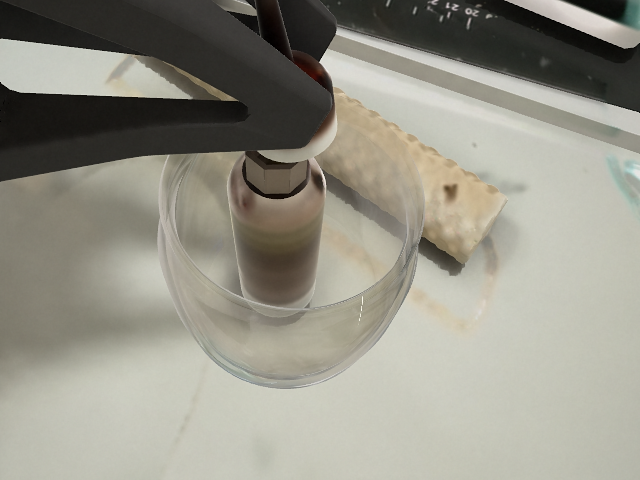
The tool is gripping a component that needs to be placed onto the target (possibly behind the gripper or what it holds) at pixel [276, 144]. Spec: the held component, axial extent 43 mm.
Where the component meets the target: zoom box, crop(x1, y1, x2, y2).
crop(150, 0, 400, 250)
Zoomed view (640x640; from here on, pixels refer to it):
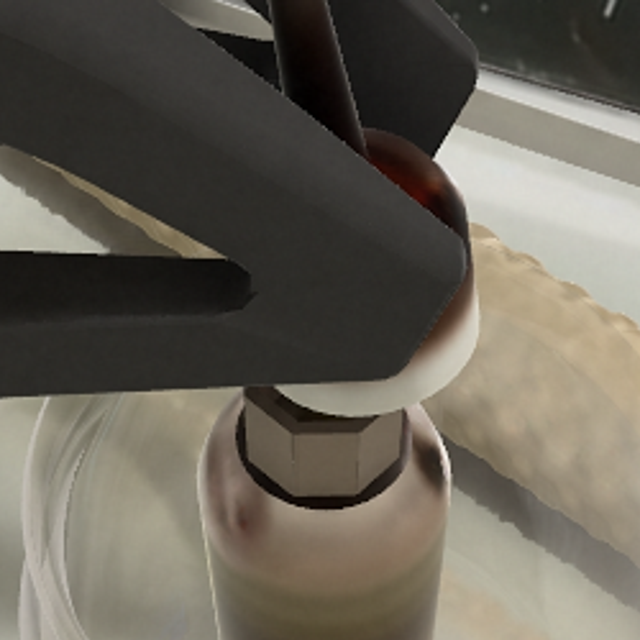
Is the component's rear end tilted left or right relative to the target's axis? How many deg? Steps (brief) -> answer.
Bottom at x=368, y=337
30 mm back along its center line: x=310, y=64
If it were straight, that would be at x=383, y=81
The difference has a component of 73.0 px left
At about 13.48 px/mm, that's 73.0 / 13.48 = 5.4 mm
Its rear end leans asin(5.4 / 30) = 10° that way, so its bottom points right
Final answer: left, 10°
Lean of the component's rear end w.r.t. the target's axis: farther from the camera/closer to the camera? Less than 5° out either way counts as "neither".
neither
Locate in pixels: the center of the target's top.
x=323, y=368
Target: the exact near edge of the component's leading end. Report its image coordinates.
x=365, y=425
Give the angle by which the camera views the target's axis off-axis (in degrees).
37°
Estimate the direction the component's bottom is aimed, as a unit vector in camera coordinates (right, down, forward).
[0.11, 0.54, 0.84]
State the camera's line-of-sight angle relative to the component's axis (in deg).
43°
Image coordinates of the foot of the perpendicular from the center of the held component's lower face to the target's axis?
x=324, y=334
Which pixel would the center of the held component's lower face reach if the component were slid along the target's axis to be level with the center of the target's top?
x=366, y=371
